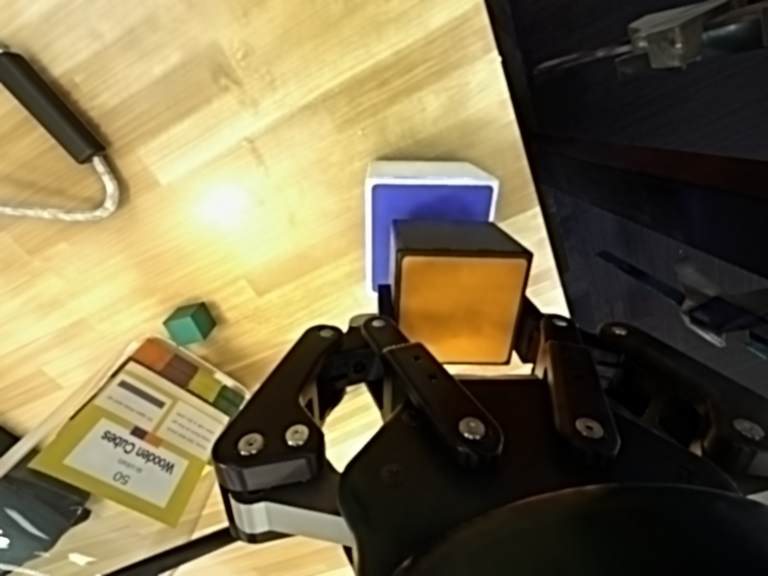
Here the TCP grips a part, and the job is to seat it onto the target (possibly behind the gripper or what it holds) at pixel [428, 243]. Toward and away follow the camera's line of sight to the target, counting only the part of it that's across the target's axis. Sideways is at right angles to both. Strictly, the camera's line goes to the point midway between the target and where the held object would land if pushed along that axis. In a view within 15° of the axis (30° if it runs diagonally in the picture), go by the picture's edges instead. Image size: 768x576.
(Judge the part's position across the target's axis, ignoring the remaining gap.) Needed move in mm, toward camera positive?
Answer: 11.7 mm
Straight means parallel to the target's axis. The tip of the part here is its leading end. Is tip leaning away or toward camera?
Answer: away
